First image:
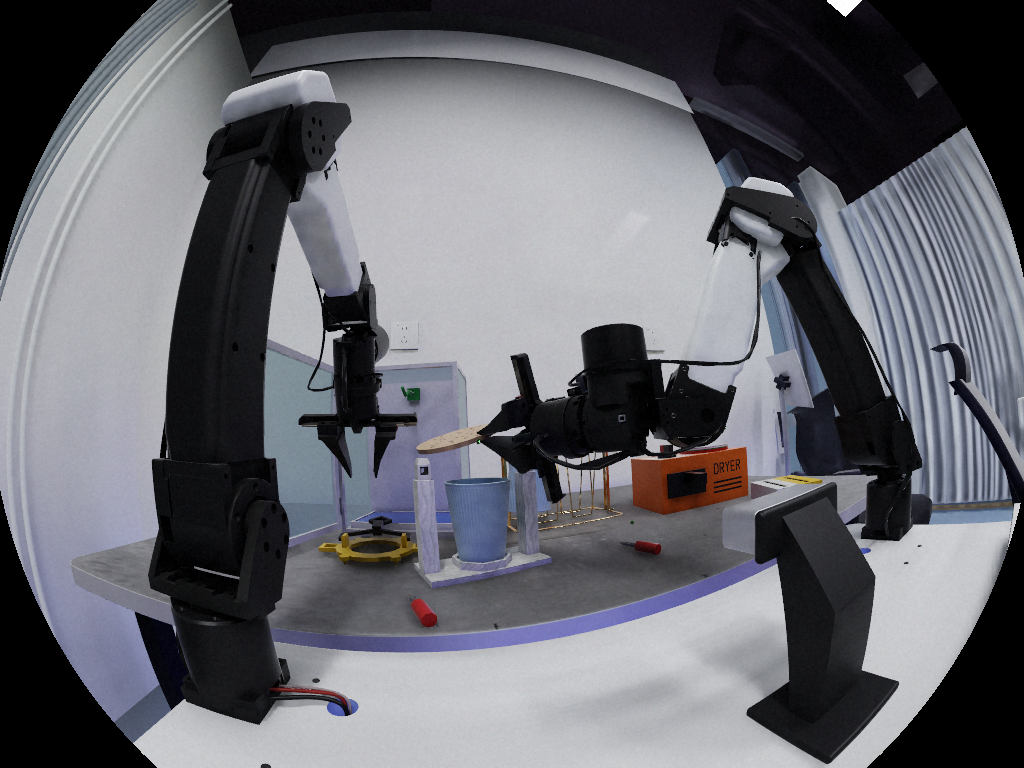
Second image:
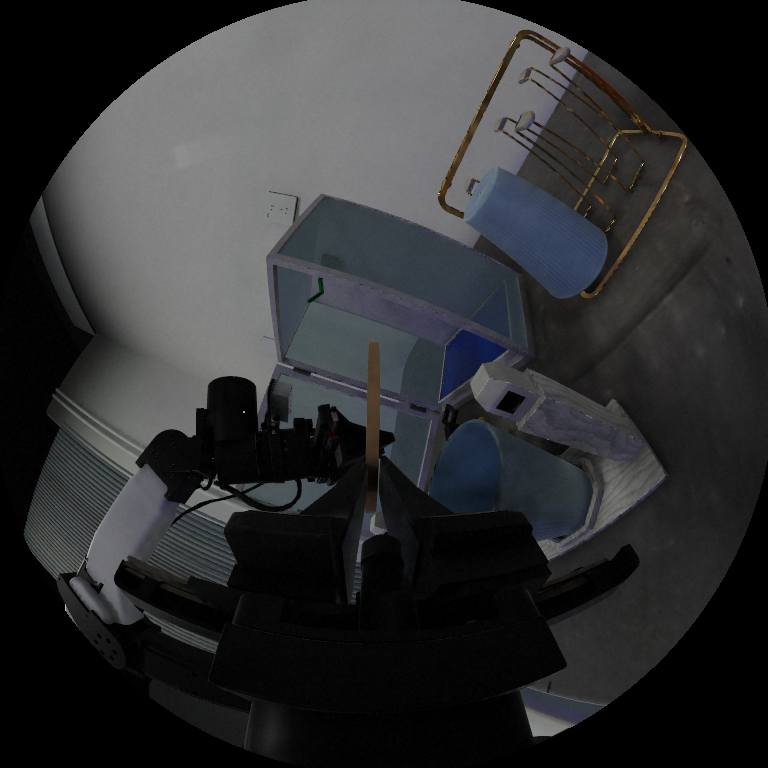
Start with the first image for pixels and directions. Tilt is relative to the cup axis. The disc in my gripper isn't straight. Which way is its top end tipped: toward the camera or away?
Toward the camera.
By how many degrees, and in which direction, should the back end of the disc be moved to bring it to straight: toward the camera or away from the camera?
11°, away from the camera
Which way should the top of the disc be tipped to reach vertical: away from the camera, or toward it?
away
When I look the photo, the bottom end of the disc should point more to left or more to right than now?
left
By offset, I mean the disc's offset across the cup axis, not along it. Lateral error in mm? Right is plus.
-22.1 mm
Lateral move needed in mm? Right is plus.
22.1 mm
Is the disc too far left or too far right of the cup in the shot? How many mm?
Left, 22.1 mm
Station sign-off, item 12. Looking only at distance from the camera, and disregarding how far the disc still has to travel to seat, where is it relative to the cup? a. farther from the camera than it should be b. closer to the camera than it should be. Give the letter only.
a
